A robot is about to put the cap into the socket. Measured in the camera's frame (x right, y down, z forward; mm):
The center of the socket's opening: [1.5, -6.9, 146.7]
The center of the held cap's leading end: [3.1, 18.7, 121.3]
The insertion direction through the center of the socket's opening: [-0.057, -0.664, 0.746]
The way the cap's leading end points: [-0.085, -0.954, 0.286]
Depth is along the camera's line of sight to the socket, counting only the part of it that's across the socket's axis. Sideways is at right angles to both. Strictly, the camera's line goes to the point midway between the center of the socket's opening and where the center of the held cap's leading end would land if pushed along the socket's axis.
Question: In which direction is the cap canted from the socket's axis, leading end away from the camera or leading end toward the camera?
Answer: toward
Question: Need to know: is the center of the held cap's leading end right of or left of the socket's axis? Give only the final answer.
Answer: left
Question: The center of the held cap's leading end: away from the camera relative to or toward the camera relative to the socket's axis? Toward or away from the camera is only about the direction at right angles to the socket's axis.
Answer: away
